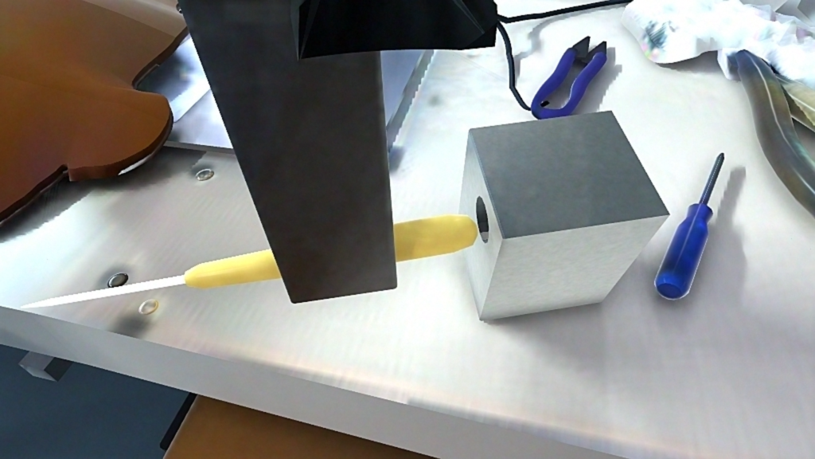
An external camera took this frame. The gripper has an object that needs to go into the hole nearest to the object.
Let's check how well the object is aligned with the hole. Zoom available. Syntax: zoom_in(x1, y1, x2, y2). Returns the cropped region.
zoom_in(390, 150, 560, 320)
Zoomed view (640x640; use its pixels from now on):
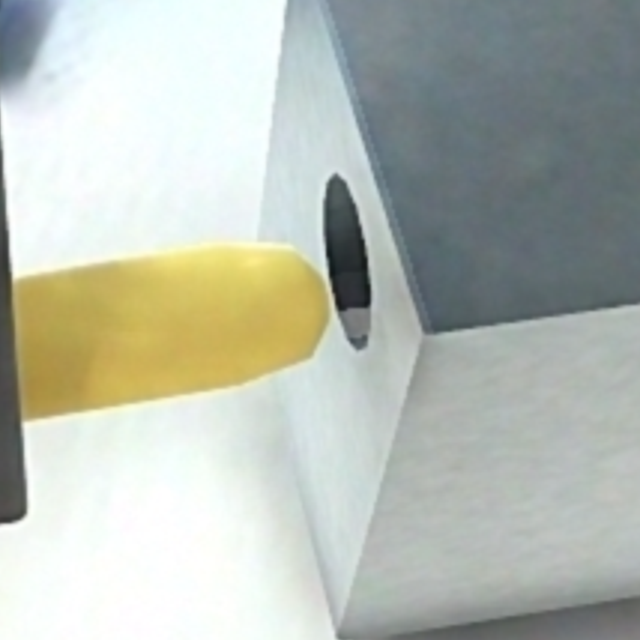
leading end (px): [324, 298]
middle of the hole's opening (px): [346, 262]
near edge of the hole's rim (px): [367, 258]
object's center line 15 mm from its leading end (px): [135, 330]
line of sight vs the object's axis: 79°
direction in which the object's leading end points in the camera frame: [0.98, -0.17, 0.06]
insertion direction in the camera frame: [0.99, -0.14, 0.07]
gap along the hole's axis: 3.2 mm
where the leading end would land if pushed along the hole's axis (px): [364, 292]
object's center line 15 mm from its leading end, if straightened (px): [135, 325]
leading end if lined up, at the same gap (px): [307, 268]
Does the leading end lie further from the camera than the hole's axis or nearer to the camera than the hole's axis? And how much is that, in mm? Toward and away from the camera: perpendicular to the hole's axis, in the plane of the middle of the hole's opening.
4.7 mm nearer
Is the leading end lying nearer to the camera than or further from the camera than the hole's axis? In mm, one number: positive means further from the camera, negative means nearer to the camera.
-4.7
